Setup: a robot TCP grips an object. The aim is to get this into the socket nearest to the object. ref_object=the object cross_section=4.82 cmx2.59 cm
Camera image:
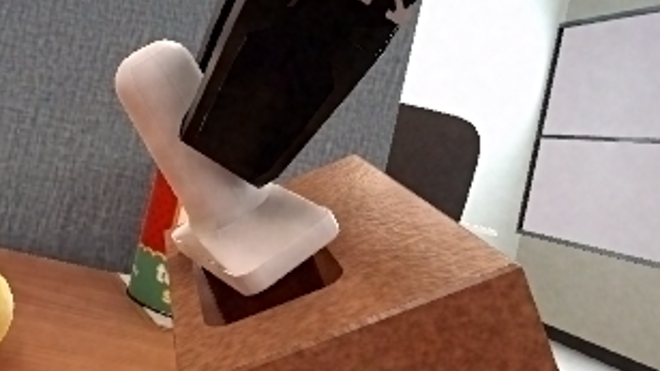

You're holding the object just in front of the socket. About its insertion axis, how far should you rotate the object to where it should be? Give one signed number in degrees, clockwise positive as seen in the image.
+18°
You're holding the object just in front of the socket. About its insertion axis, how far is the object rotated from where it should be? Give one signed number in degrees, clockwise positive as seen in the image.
-18°
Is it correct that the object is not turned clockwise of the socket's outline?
Yes
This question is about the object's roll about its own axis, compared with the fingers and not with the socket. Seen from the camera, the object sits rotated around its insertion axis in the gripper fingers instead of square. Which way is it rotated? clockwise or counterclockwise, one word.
counterclockwise
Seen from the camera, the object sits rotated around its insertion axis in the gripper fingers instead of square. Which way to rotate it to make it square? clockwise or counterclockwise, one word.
clockwise
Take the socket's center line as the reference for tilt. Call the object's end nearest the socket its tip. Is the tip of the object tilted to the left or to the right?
The tip is tilted to the right.
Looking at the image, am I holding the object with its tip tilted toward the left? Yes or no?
No
